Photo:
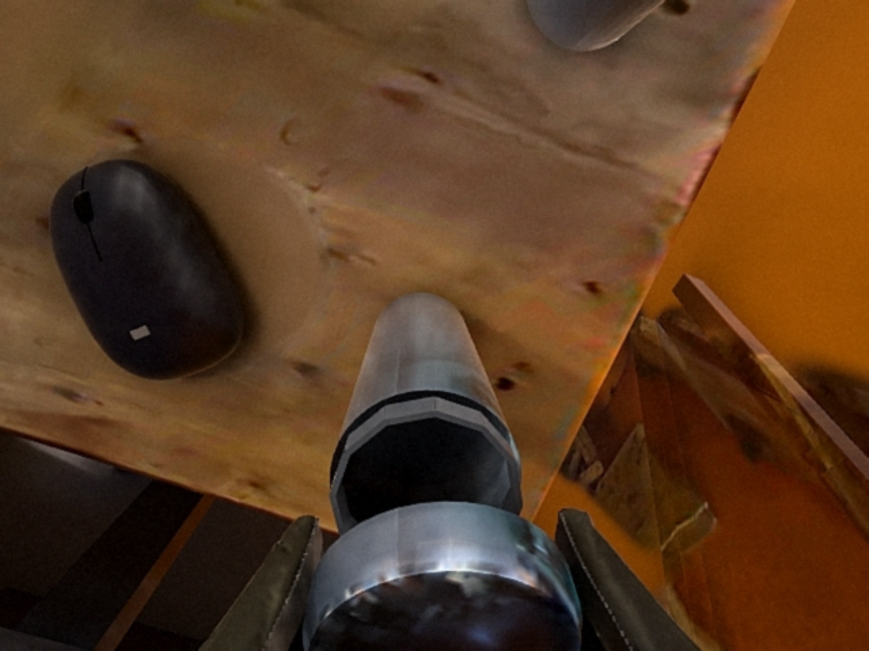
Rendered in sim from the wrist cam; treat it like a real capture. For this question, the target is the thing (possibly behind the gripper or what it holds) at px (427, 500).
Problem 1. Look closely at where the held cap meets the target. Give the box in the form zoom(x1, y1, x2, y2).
zoom(200, 201, 650, 651)
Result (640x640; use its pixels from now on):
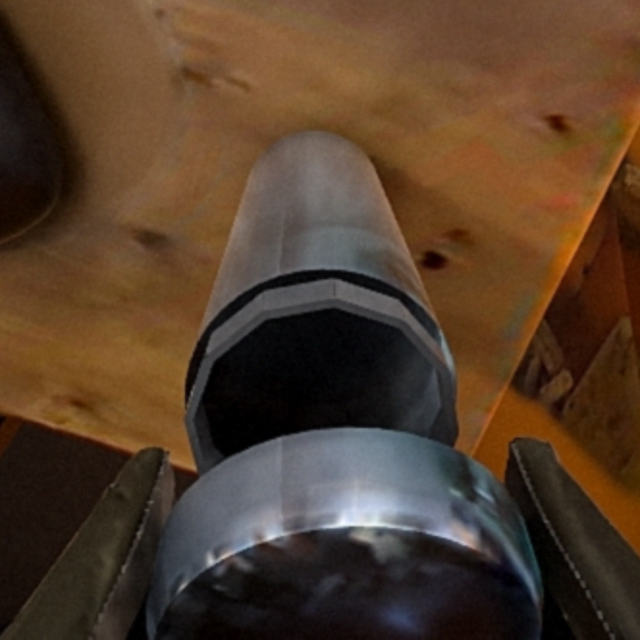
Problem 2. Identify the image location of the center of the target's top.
(322, 426)
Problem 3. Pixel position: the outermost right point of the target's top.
(458, 417)
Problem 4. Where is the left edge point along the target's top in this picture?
(185, 434)
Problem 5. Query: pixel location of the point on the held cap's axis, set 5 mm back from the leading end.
(344, 603)
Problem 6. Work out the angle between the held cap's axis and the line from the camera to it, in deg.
55 degrees
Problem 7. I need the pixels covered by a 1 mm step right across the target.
6.5
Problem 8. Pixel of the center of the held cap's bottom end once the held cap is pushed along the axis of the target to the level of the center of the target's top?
(335, 445)
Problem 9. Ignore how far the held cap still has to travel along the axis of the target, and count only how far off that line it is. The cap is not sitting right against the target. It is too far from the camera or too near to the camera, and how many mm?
Too far from the camera, by 4 mm.
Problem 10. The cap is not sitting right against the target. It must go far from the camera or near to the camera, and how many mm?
Near to the camera, by 4 mm.
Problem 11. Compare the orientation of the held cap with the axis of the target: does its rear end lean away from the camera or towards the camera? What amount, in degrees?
Away, 13 degrees
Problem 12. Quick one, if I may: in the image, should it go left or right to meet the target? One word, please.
left
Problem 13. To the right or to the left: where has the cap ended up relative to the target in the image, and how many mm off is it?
To the right, 2 mm
